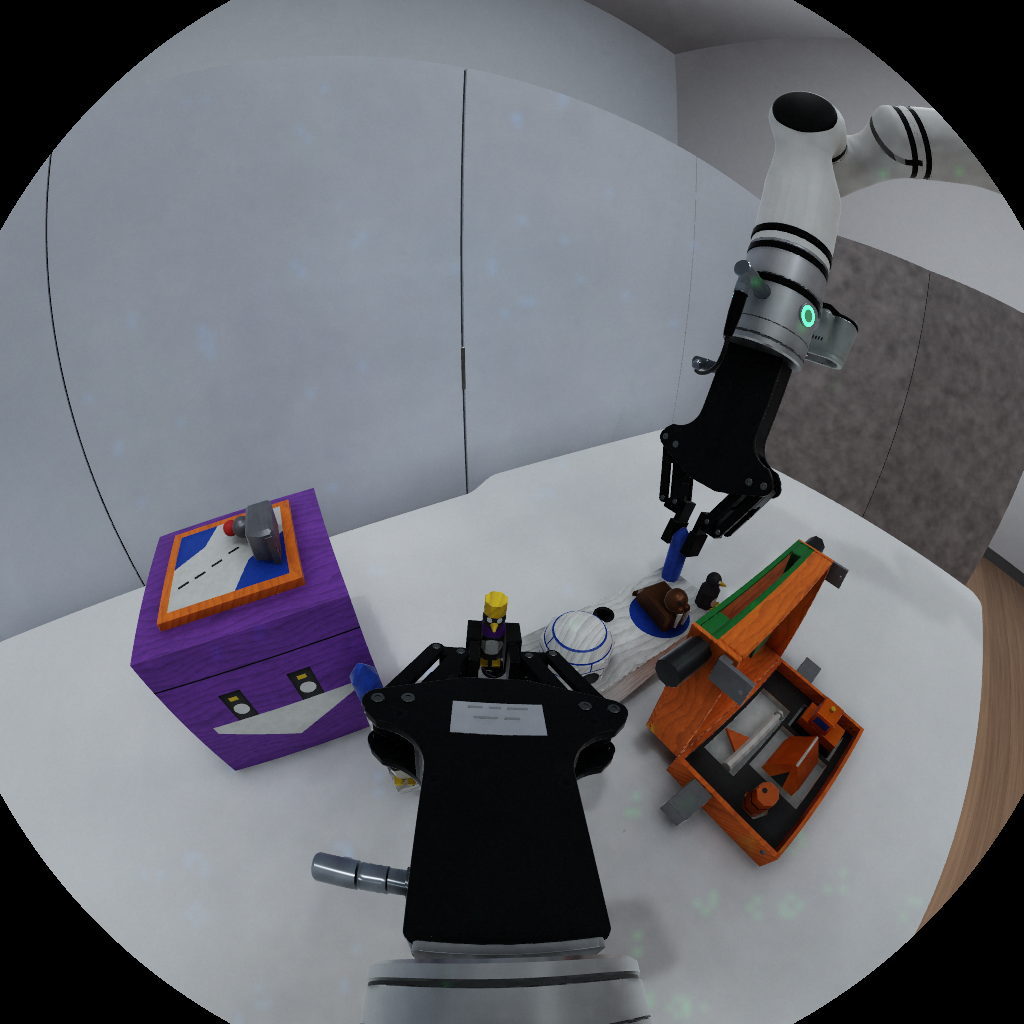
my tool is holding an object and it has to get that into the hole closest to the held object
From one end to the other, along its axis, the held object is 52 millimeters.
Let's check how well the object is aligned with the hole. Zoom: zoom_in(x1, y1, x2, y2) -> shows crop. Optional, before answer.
zoom_in(430, 620, 530, 720)
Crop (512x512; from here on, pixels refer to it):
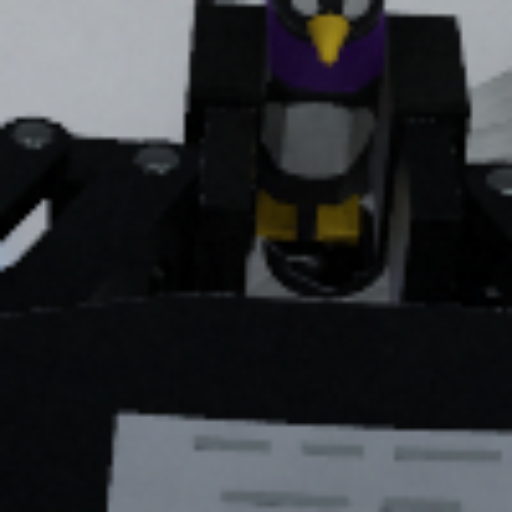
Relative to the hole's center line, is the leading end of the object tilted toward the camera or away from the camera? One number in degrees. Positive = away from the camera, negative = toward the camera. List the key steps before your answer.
If it were straight, the object would be seen about 35° from end-on
It's seen about 37° from end-on
Its upper end leans 37 - 35 = 2° away from the camera, so its leading end points toward the camera
Answer: -2
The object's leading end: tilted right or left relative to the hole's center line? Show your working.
Leading end at [297, 242]
30 mm back along its center line: [320, 54]
If it were straight, that would be at [288, 60]
The difference has a component of 32.2 px right
At about 10.7 px/mm, that's 32.2 / 10.7 = 3.0 mm
Its upper end leans asin(3.0 / 30) = 6° that way, so its leading end points left
Answer: left
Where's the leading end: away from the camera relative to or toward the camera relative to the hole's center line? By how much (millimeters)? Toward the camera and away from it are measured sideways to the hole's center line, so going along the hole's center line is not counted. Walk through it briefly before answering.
Leading end at [297, 242], hole at [327, 247]
Gap along the axis ≈ 8.9 mm
Pushed straight in, it lands at [299, 289]
Its miss has a component of 40.9 px toward the camera
Scale that way ≈ 7.47 px/mm
Offset = 40.9 / 7.47 = 5.5 mm
Answer: toward, 5.5 mm
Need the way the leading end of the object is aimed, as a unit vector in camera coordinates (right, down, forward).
[-0.11, 0.85, 0.51]
